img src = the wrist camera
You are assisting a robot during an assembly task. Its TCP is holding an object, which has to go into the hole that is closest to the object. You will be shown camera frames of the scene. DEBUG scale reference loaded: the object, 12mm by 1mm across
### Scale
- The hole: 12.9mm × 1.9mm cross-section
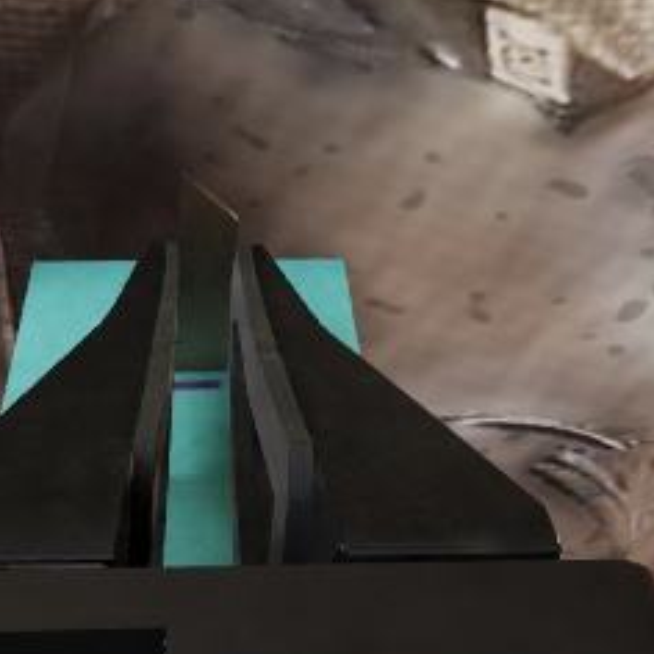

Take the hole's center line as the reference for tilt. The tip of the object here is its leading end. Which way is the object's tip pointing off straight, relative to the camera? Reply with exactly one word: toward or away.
away
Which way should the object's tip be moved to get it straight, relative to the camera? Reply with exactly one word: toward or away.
toward
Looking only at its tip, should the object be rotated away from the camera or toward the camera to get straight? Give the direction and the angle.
Toward the camera, 11°
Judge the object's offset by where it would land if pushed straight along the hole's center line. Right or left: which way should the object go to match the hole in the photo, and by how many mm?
Left, 1.8 mm
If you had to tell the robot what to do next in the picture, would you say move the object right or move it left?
I'd say move it left.
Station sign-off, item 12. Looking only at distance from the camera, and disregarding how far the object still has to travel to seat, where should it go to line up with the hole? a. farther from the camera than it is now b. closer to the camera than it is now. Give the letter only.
b
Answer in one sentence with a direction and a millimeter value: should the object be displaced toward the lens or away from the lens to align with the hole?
It should be displaced 2.5 mm toward the lens.
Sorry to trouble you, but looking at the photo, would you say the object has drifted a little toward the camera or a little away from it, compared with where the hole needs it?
away
